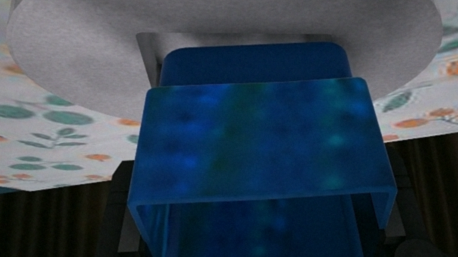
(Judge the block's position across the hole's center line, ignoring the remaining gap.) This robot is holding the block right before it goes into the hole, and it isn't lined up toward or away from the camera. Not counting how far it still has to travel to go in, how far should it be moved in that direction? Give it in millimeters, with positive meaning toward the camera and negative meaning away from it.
-2.8 mm
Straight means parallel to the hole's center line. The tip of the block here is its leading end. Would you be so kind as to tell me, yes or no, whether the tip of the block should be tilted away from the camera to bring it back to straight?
No
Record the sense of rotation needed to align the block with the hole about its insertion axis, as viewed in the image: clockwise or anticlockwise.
clockwise
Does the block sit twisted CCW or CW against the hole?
It sits twisted 6.2° CCW.
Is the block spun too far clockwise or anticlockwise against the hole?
anticlockwise
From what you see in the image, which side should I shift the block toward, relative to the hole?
The left
